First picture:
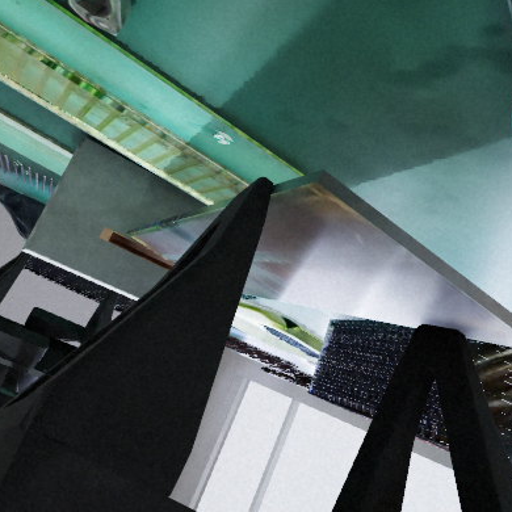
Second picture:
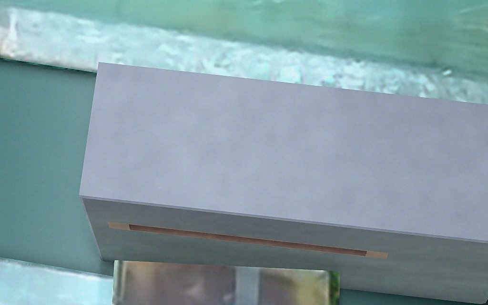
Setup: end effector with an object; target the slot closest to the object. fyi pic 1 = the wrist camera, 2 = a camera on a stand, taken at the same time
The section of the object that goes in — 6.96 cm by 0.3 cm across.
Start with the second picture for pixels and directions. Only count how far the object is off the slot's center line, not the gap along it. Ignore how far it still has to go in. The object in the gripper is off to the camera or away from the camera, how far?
Away from the camera, 3 mm.
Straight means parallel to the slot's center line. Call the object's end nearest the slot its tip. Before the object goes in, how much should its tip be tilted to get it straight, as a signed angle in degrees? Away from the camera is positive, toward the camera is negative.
-3°
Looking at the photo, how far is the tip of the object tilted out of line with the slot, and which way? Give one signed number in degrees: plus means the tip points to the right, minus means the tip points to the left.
-4°
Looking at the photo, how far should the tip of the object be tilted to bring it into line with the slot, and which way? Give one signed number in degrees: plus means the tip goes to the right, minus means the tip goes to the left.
4°
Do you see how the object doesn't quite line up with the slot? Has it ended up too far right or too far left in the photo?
It's ended up too far left.
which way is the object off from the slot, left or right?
left
